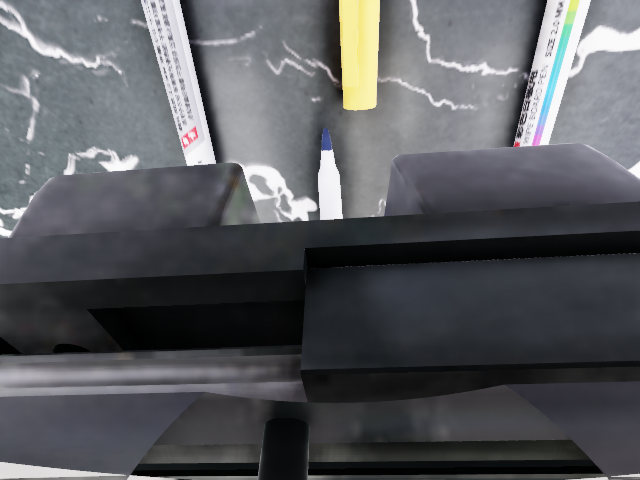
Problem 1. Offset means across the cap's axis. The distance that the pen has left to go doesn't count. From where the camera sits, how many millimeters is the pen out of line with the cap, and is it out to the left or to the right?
11.9 mm, to the left

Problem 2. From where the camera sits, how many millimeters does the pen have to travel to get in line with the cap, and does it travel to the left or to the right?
11.9 mm, to the right

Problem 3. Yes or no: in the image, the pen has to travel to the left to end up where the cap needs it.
No

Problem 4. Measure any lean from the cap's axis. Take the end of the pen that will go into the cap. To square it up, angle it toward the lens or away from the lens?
Toward the lens

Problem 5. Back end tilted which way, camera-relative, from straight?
Toward the camera.

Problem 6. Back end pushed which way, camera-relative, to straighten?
Away from the camera.
